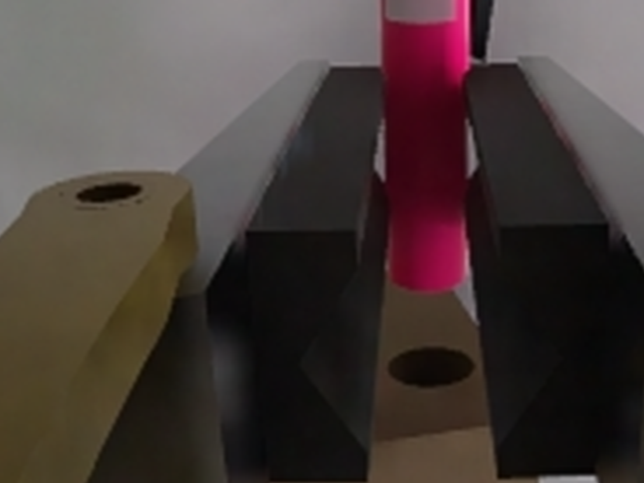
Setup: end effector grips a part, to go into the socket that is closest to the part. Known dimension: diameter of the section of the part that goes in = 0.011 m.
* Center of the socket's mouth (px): (430, 366)
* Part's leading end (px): (427, 272)
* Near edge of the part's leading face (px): (428, 292)
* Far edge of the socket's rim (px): (430, 346)
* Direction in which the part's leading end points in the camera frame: [0.01, 0.90, 0.43]
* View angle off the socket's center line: 63 deg
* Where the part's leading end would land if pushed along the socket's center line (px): (430, 361)
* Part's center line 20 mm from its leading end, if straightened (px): (423, 133)
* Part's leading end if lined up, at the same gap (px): (427, 276)

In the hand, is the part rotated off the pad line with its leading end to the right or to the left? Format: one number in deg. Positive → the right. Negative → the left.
0

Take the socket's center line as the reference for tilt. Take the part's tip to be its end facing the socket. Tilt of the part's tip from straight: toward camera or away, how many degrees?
Away, 6°

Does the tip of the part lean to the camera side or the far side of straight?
It leans to the far side, by 6°.

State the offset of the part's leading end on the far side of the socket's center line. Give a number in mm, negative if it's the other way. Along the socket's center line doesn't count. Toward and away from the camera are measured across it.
+2
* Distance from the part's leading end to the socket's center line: 2 mm
